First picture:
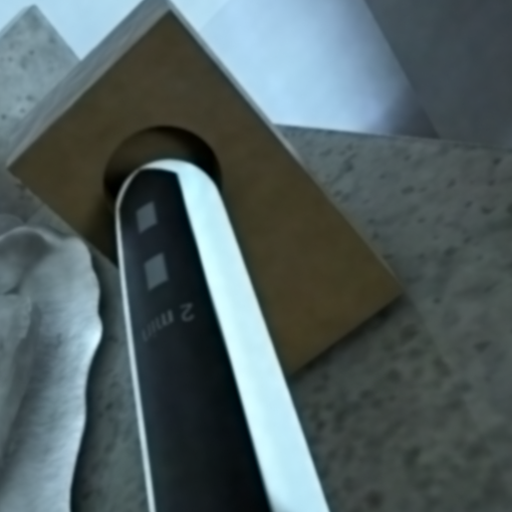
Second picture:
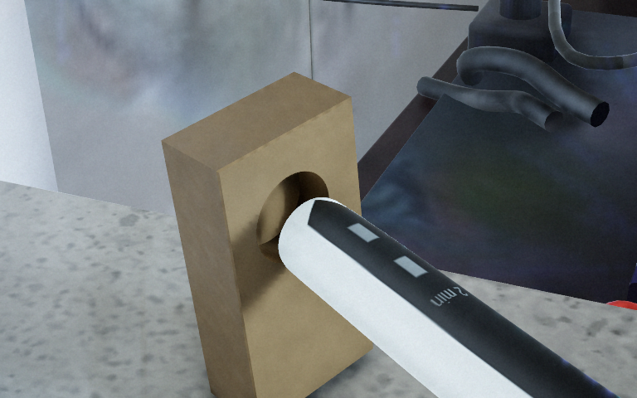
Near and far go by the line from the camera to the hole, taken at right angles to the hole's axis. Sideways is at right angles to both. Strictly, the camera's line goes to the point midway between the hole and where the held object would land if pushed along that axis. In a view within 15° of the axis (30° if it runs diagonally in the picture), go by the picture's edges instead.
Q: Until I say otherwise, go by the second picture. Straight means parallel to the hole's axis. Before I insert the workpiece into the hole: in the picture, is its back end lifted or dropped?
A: Dropped
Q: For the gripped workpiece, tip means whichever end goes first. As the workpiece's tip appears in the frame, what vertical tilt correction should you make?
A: Tip tilted down
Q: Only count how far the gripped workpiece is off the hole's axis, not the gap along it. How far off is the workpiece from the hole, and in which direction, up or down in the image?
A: 1.5 mm down
